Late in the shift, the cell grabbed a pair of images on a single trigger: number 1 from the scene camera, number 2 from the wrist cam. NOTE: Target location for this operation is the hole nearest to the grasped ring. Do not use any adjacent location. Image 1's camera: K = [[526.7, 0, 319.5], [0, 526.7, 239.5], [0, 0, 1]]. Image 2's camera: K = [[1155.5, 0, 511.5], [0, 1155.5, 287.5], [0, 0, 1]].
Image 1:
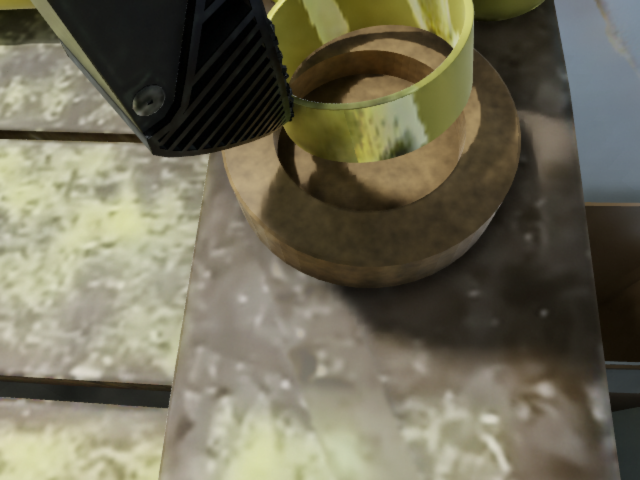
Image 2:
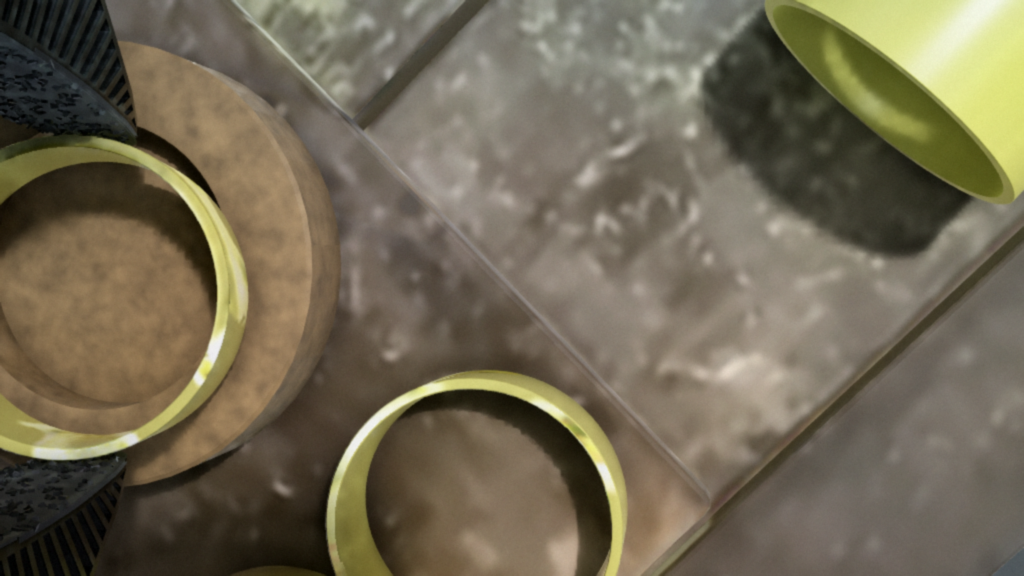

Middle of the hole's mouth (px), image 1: (368, 125)
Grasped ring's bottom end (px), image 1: (372, 88)
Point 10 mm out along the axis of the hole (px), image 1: (370, 102)
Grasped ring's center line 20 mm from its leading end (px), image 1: (360, 26)
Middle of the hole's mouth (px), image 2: (94, 265)
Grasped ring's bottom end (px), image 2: (102, 297)
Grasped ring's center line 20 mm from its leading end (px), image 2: (67, 296)
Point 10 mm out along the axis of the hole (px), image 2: (65, 265)
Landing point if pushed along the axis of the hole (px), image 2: (119, 296)
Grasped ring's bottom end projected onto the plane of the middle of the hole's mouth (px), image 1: (371, 102)
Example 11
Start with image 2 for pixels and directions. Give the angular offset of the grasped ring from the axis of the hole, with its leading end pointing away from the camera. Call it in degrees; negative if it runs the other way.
13
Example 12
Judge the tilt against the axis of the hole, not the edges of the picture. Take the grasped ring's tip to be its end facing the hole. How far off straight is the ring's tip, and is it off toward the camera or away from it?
13°, away from the camera
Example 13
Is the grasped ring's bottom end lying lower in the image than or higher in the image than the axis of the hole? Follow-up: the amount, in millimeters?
Lower, 6 mm
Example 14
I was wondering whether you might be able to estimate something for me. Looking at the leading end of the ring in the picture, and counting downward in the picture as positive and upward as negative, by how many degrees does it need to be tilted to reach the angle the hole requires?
-2°
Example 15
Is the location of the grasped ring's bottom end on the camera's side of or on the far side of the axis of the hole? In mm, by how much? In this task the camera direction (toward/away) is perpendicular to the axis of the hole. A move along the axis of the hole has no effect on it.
Camera's side, 5 mm
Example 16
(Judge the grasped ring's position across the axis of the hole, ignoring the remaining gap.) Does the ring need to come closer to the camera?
No.
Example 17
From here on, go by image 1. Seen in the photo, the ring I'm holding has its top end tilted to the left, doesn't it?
Yes
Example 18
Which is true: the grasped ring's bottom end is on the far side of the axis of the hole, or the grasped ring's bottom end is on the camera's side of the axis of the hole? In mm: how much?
Far side, 7 mm
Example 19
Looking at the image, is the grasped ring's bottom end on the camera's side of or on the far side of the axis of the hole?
Far side
